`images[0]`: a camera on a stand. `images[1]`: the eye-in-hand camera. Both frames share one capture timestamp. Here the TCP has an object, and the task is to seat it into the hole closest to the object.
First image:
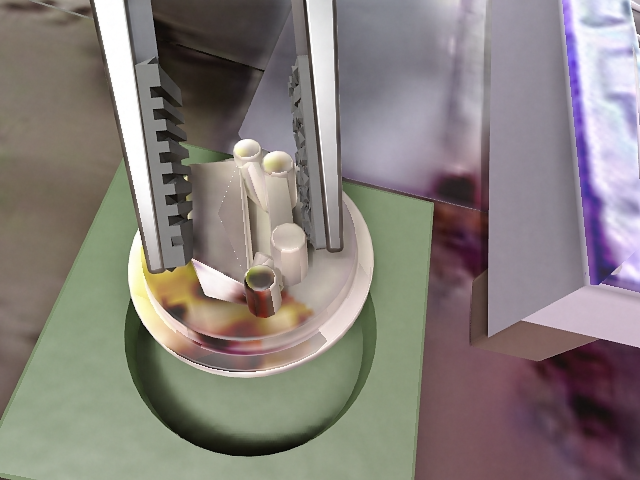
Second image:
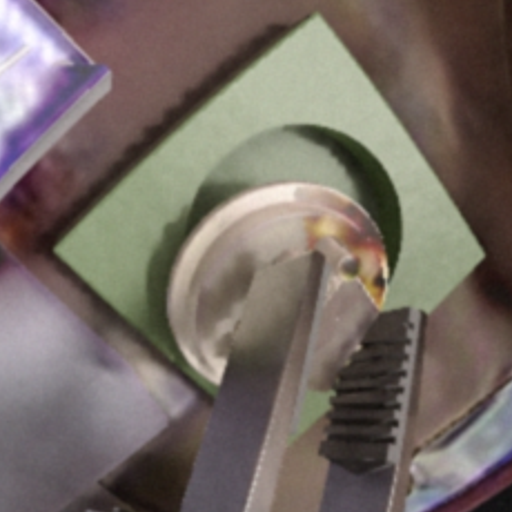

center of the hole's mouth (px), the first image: (256, 319)
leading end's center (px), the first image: (254, 259)
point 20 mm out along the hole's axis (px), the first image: (258, 296)
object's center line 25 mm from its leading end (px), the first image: (245, 209)
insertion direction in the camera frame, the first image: [-0.15, 0.44, 0.89]
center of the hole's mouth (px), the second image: (301, 241)
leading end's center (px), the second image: (280, 291)
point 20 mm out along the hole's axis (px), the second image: (326, 256)
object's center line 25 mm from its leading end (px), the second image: (313, 332)
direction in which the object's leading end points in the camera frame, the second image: [-0.31, -0.42, 0.85]
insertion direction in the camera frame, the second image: [-0.26, -0.30, 0.92]
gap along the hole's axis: 7.0 mm
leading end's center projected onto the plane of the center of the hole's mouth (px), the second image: (273, 284)
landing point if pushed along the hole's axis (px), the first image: (253, 268)
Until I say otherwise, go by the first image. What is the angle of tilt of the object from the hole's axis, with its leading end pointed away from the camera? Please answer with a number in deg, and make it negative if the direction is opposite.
-4
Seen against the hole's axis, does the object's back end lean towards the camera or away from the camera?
away
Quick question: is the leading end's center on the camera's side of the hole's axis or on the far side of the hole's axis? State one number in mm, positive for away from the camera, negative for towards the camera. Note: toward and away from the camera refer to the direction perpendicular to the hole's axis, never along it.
15.6
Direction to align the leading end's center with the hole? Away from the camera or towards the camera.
towards
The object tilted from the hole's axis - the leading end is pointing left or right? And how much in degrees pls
right, 7°
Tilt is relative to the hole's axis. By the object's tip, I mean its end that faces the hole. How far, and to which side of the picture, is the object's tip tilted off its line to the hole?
7° to the right
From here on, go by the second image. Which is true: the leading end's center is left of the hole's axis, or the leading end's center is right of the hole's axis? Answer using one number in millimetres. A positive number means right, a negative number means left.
-8.6
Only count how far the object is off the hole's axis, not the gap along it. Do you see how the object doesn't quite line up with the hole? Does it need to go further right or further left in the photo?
It needs to go further right.
